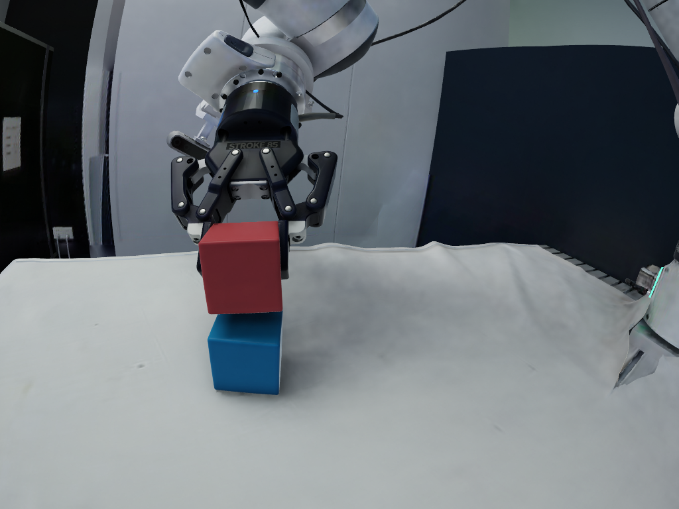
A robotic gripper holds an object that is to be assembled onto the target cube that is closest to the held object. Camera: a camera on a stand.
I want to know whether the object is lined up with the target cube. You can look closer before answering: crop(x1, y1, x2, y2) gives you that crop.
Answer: crop(160, 200, 360, 400)
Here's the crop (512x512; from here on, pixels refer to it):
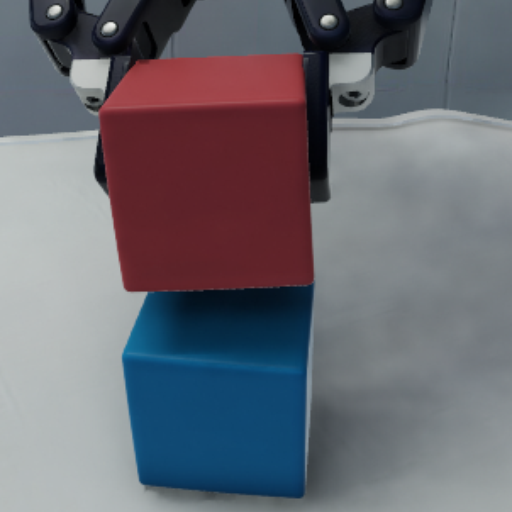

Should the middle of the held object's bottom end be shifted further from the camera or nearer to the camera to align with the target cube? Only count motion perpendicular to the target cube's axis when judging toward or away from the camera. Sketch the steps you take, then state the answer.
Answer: Leading end at (224, 248), target cube at (224, 311)
Gap along the axis ≈ 17.3 mm
Pushed straight on, it lands at (225, 300)
Its miss has a component of 10.2 px further from the camera
Scale that way ≈ 1.88 px/mm
Offset = 10.2 / 1.88 = 5.4 mm
=> nearer

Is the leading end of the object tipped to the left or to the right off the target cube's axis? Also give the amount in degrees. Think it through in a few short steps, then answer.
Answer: Leading end at (224, 248)
30 mm back along its center line: (214, 147)
If it were straight, that would be at (224, 149)
The difference has a component of 9.4 px to the left
At about 3.71 px/mm, that's 9.4 / 3.71 = 2.5 mm
Its top leans asin(2.5 / 30) = 5° that way, so its leading end points to the right
=> right, 5°

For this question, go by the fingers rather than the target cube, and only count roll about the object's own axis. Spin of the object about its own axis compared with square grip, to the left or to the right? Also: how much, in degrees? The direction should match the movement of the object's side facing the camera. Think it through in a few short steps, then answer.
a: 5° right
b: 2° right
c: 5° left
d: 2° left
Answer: Across its leading end, its midline runs from (138, 252) to (312, 244)
Square in the fingers, that would run from (139, 248) to (312, 248)
So it's rolled about 5° to the right
=> a

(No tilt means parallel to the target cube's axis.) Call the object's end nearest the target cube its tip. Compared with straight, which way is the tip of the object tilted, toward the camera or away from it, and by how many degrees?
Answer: Toward the camera, 2°

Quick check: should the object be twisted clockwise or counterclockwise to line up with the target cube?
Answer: clockwise

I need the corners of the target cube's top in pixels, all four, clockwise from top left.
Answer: (159, 261), (316, 273), (306, 370), (119, 354)

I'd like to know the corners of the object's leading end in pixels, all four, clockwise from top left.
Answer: (151, 216), (309, 209), (314, 287), (123, 295)

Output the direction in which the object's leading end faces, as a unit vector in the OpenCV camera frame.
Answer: [-0.02, 0.94, 0.33]

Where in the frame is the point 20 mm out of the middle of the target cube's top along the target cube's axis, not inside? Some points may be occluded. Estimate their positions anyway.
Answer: (223, 249)
